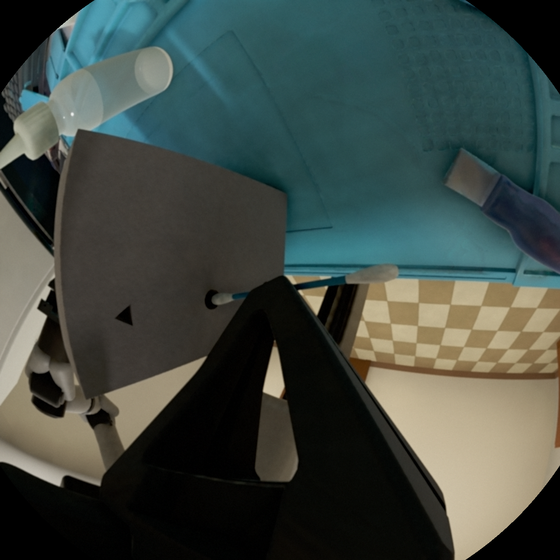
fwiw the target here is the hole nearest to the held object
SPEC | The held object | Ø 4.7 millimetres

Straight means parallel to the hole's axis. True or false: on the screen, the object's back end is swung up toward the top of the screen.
True
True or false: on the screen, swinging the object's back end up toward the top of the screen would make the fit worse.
True
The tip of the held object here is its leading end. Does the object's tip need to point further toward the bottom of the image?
No
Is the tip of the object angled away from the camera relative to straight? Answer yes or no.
yes
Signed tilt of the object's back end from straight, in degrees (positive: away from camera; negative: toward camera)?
-10°
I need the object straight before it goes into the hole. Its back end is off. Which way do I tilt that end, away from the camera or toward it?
Away from the camera.
